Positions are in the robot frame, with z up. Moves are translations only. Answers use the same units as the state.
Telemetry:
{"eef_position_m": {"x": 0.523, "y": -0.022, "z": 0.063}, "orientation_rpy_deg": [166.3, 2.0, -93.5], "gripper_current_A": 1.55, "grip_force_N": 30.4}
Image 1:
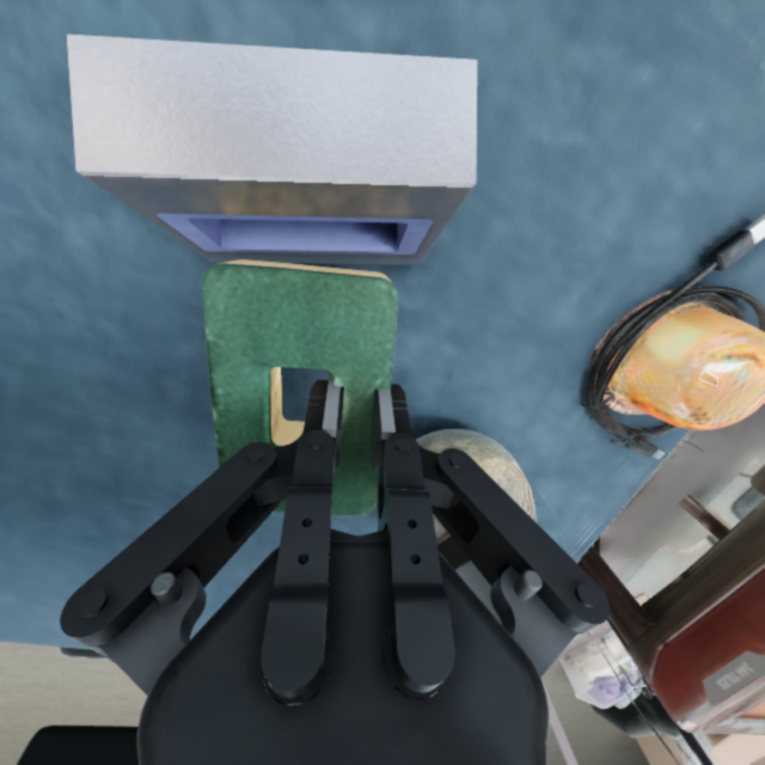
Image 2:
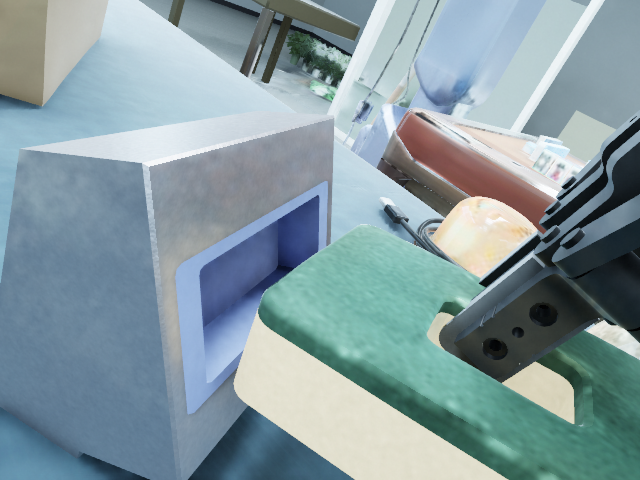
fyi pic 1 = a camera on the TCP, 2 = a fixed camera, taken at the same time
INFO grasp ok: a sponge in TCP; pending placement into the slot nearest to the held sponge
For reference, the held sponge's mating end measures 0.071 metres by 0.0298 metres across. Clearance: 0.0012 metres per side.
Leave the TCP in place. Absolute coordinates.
{"x": 0.523, "y": -0.022, "z": 0.063}
